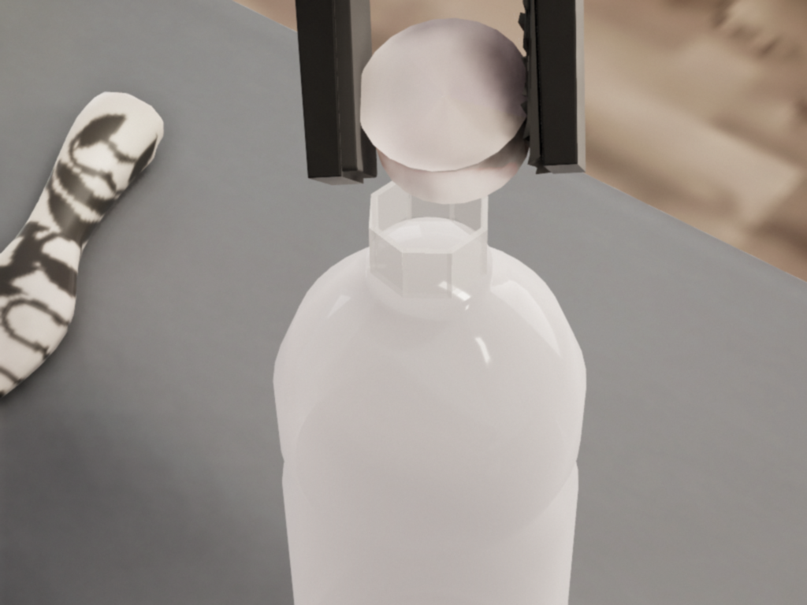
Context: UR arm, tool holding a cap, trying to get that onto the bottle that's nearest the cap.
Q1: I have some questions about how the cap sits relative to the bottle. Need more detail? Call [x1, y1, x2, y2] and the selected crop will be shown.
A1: [300, 0, 590, 290]
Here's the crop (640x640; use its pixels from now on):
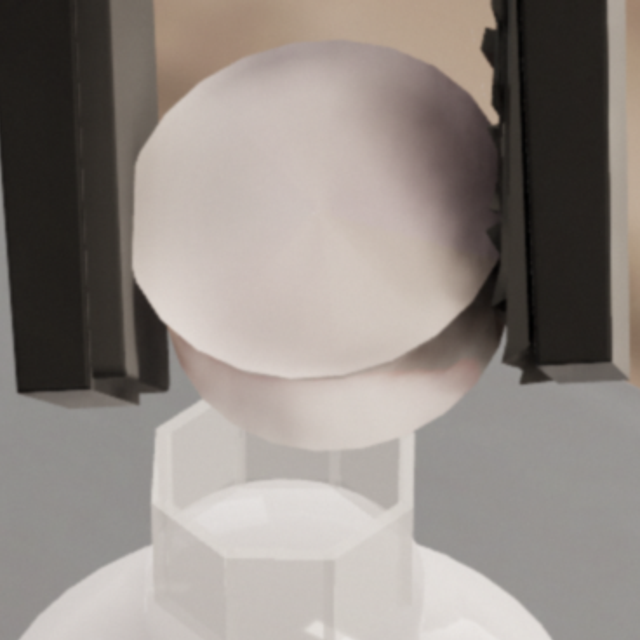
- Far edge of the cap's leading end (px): [331, 150]
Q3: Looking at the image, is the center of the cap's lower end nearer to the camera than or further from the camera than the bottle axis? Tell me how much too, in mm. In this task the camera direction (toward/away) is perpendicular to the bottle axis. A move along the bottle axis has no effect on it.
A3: 0.2 mm further
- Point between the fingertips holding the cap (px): [330, 375]
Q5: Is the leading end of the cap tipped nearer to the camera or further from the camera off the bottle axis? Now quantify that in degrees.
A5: 19 degrees further
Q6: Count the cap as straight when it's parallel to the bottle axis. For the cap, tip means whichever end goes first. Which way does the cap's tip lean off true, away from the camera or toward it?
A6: Away
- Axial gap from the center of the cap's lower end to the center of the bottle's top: 21.2 mm
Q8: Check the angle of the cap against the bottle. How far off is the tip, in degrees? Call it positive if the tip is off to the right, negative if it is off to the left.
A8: +7°
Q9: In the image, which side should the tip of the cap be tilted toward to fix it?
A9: Left
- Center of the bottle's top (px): [283, 468]
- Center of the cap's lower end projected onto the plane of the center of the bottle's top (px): [338, 466]
